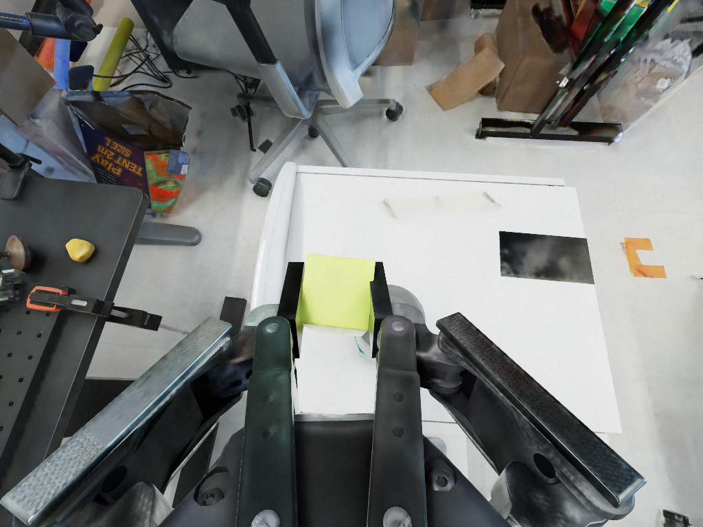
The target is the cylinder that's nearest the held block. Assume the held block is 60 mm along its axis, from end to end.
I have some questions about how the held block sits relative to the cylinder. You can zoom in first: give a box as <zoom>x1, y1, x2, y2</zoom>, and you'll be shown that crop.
<zoom>190, 110, 520, 440</zoom>
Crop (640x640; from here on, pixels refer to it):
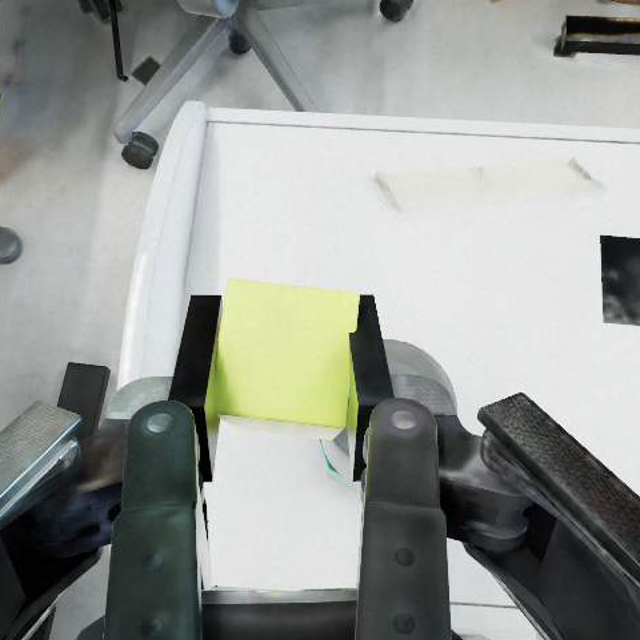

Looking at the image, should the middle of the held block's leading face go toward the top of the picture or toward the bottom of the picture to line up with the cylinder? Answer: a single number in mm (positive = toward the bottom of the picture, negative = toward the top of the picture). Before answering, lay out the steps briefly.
Bottom at (290, 385), cylinder at (388, 406)
Gap along the axis ≈ 15.5 mm
Pushed straight on, it lands at (292, 395)
Its miss has a component of 11.1 px toward the top of the picture
Scale that way ≈ 3.09 px/mm
Offset = 11.1 / 3.09 = 3.6 mm
Answer: 3.6

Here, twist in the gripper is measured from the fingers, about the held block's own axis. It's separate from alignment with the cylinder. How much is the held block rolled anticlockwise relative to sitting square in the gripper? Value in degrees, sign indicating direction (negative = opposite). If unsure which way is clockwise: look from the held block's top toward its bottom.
-7

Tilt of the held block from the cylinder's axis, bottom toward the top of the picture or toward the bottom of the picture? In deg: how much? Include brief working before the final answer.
Bottom at (290, 385)
50 mm back along its center line: (286, 358)
If it were straight, that would be at (282, 337)
The difference has a component of 20.3 px toward the bottom of the picture
At about 4.25 px/mm, that's 20.3 / 4.25 = 4.8 mm
Its top leans asin(4.8 / 50) = 6° that way, so its bottom points toward the top of the picture
Answer: 6° up
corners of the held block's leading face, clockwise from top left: (249, 331), (343, 342), (333, 440), (235, 429)
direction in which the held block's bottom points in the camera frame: [-0.01, 0.25, 0.97]
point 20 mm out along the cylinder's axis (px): (395, 393)
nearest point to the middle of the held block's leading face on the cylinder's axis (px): (393, 396)
